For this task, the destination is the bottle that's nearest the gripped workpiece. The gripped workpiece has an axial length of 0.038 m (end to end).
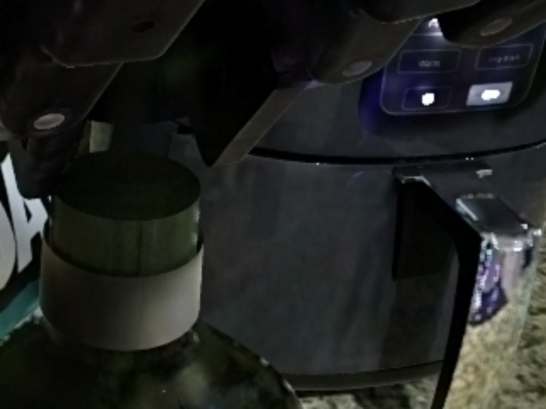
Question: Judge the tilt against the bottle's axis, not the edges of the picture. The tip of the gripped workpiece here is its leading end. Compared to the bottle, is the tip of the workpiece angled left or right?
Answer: Right.
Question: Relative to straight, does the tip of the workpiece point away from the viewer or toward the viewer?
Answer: away
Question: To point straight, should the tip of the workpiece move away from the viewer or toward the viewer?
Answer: toward
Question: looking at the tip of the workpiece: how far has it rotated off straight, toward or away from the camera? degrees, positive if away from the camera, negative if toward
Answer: +4°
